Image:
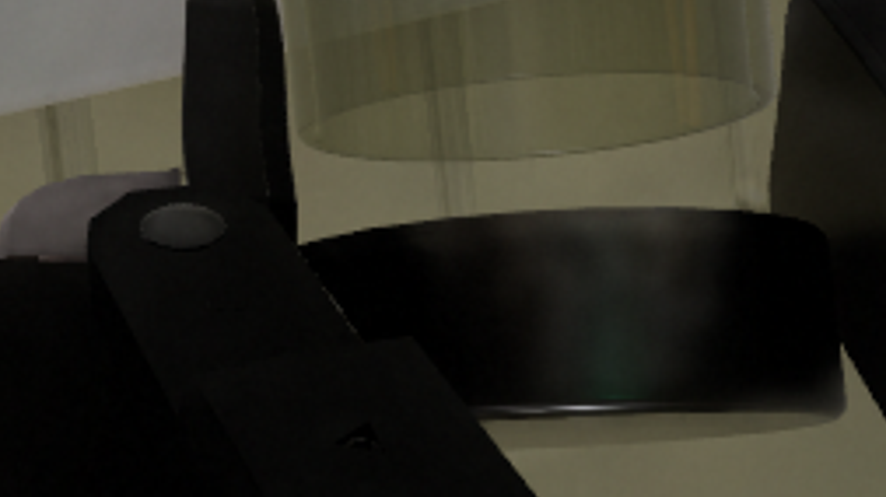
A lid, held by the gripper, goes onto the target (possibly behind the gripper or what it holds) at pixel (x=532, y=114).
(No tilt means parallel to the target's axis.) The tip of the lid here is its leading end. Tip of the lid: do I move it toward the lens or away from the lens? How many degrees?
Toward the lens, 22°
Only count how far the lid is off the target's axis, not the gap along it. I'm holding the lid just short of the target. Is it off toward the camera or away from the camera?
It's off toward the camera.
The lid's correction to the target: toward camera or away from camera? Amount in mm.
Away from camera, 4.4 mm.
